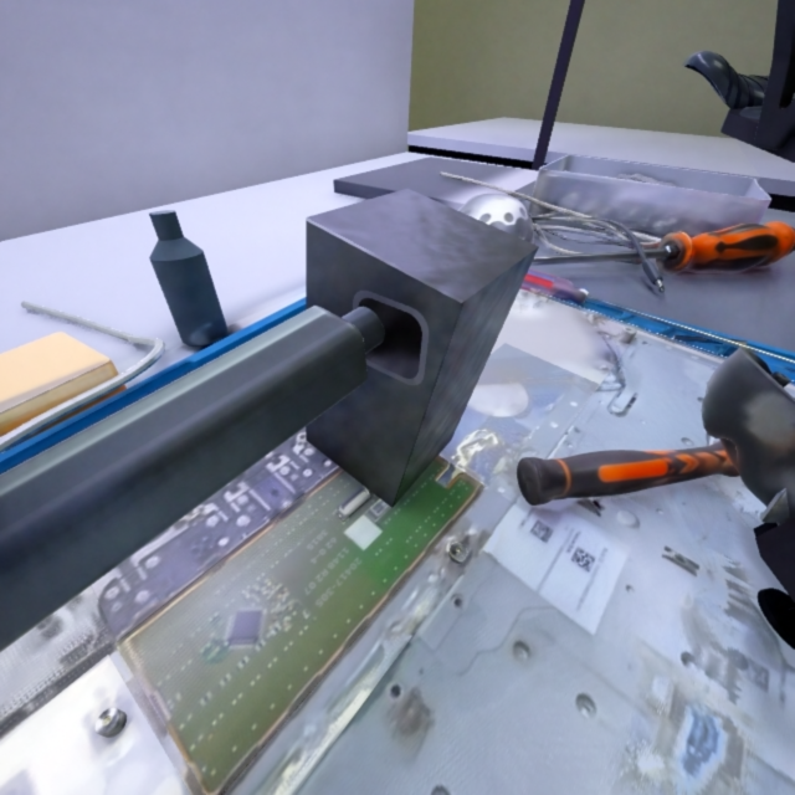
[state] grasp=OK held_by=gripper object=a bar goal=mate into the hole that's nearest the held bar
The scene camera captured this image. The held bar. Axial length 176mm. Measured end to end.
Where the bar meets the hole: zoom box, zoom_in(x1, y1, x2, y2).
zoom_in(120, 130, 560, 570)
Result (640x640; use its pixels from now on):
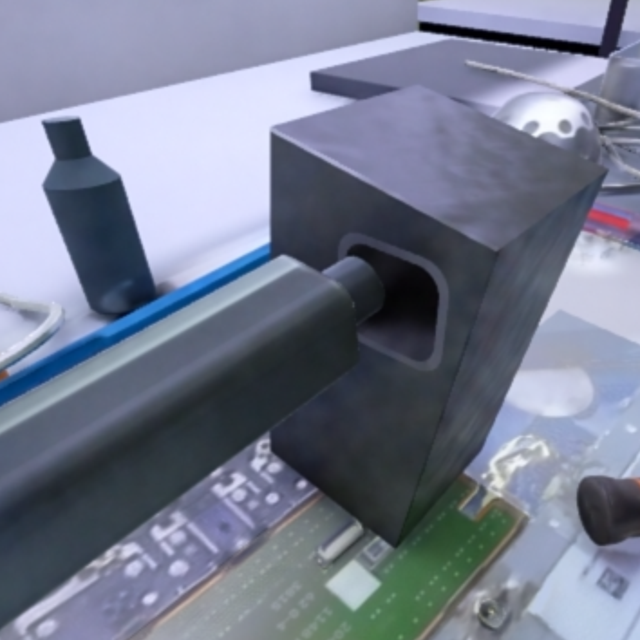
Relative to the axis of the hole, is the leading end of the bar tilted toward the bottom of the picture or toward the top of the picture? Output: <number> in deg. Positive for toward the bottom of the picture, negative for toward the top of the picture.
0
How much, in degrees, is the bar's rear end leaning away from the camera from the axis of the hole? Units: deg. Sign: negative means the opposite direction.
8
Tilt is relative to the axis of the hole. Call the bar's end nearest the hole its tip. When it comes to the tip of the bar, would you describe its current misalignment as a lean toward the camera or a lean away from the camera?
Toward
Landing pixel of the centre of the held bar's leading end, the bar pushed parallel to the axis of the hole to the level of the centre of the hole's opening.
(374, 277)
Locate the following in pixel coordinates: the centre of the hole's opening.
(389, 304)
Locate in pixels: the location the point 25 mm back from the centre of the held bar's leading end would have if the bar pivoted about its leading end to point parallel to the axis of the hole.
(243, 357)
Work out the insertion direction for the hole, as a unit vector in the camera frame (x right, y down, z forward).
[0.59, -0.51, 0.63]
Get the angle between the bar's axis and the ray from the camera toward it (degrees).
56°
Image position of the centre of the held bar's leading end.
(363, 284)
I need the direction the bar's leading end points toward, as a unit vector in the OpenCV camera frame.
[0.66, -0.54, 0.52]
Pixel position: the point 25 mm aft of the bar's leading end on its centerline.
(236, 364)
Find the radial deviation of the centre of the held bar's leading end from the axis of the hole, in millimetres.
5.0 mm
